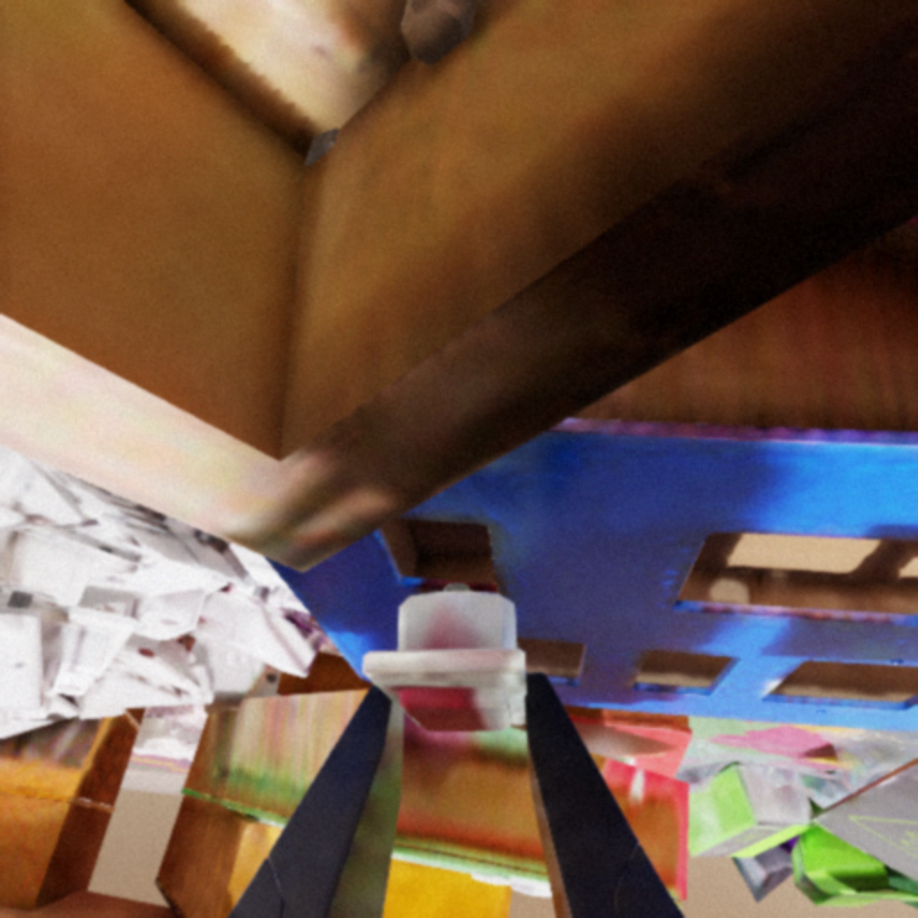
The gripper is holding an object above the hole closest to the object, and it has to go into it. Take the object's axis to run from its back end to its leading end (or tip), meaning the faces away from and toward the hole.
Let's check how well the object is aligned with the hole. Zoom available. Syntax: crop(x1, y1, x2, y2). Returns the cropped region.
crop(310, 490, 600, 780)
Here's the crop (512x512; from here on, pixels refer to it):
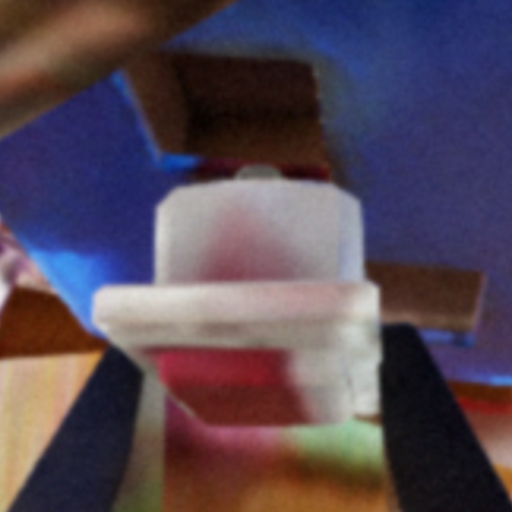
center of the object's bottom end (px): [264, 190]
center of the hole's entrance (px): [228, 122]
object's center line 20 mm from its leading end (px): [266, 388]
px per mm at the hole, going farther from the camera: 3.6
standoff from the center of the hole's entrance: 6 mm
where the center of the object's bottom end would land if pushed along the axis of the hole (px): [270, 141]
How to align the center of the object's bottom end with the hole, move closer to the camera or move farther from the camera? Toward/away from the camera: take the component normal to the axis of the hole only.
closer
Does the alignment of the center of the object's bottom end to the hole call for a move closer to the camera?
yes
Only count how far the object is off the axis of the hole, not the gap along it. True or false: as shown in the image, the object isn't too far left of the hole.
True
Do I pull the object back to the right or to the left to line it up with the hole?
left
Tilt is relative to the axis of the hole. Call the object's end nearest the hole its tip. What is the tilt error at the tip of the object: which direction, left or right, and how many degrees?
Left, 7.1°
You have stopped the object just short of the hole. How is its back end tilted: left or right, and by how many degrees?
Right, 7.1°
